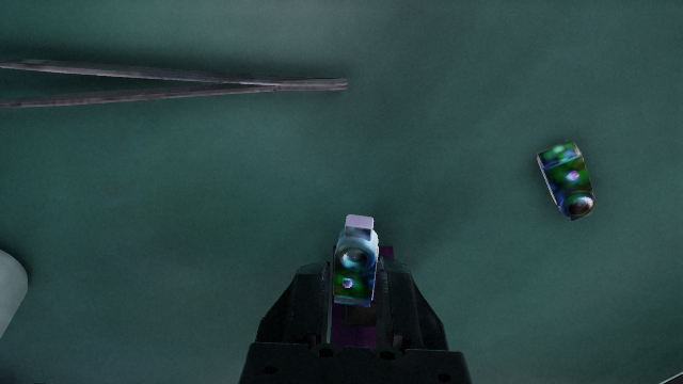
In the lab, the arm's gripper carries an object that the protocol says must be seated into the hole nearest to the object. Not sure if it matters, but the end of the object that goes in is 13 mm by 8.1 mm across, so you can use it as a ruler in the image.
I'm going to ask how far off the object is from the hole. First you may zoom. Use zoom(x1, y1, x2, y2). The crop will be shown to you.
zoom(250, 194, 440, 384)
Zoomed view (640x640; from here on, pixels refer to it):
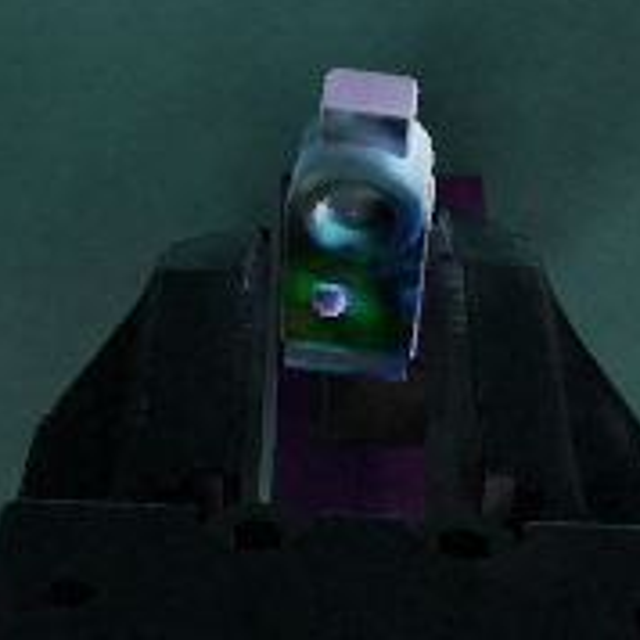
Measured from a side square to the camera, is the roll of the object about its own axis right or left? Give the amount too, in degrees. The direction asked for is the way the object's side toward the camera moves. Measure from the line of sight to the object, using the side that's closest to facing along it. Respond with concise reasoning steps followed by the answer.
Across its leading end, its midline runs from (286, 333) to (411, 351)
Square to the camera, that would run from (285, 336) to (412, 347)
So it's rolled about 4° left
Answer: Left, 4°
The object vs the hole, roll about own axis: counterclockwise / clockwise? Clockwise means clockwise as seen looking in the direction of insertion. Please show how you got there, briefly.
Across its leading end, its midline runs from (286, 333) to (411, 351)
Matched to the hole, that would run from (285, 340) to (412, 344)
So it's rolled about 8° clockwise
Answer: Clockwise
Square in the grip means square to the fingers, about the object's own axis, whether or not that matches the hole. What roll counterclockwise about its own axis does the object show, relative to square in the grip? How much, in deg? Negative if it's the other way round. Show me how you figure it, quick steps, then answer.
Across its leading end, its midline runs from (286, 333) to (411, 351)
Square in the fingers, that would run from (285, 339) to (412, 345)
So it's rolled about 6° clockwise
Answer: -6
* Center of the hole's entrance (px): (391, 403)
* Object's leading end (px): (348, 342)
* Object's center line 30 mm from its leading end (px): (366, 124)
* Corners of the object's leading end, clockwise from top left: (292, 301), (416, 319), (407, 384), (279, 366)
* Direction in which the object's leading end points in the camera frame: [-0.04, 0.76, 0.65]
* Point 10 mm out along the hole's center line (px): (396, 339)
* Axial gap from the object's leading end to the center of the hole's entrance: 9.5 mm
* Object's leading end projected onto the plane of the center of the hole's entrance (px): (345, 402)
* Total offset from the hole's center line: 4.6 mm
